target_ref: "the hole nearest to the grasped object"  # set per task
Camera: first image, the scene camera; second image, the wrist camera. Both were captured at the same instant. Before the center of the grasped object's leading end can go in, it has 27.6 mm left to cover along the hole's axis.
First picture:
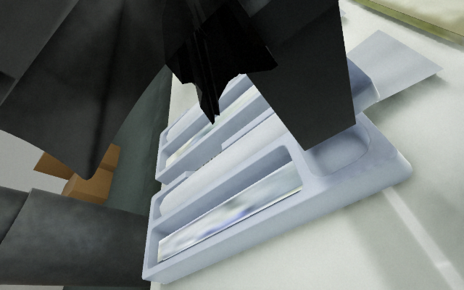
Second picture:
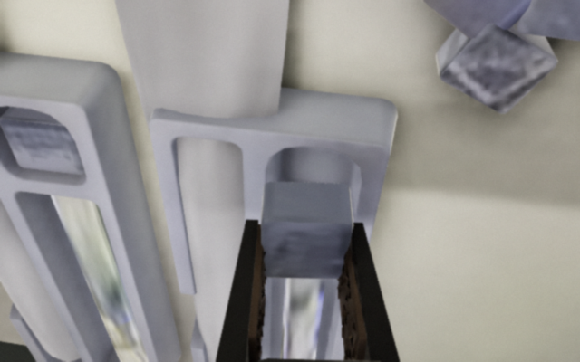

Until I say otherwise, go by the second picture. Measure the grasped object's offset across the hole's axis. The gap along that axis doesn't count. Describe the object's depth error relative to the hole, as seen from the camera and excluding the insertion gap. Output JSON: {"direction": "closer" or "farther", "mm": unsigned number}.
{"direction": "closer", "mm": 17}

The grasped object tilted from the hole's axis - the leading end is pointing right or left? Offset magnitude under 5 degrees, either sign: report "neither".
Left

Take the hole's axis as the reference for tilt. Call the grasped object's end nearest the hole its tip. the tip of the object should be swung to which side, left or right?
right

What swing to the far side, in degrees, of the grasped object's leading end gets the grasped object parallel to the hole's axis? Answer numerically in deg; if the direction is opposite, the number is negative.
5

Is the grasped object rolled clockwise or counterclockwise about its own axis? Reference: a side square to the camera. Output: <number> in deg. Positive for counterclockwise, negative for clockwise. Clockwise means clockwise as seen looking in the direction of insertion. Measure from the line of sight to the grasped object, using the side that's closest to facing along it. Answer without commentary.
-4

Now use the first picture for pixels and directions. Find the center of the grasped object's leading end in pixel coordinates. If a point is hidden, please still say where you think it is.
(336, 102)

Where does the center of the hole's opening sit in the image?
(327, 143)

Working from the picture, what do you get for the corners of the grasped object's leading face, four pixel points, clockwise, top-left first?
(300, 105), (349, 66), (383, 99), (322, 139)

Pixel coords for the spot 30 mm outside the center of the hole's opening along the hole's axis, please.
(307, 120)

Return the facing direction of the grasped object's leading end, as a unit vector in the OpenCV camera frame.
[0.70, 0.29, 0.66]

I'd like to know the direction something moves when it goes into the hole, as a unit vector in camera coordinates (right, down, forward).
[0.66, 0.43, 0.61]

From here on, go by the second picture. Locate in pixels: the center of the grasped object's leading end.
(304, 210)

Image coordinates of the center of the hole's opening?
(312, 190)

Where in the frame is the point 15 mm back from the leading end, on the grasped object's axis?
(304, 247)

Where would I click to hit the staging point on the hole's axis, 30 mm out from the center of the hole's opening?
(303, 248)

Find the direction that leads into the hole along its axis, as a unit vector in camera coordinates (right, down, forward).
[0.14, -0.67, 0.73]

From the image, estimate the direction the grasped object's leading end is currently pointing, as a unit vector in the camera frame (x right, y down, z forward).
[0.01, -0.74, 0.67]

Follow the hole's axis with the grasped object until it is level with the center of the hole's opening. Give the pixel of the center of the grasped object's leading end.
(312, 158)

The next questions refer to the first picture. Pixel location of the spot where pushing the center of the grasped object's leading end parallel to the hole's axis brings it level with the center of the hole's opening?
(352, 127)

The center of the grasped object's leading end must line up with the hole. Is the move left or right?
Left

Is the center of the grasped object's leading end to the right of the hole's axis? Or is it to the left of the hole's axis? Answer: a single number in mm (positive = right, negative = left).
17
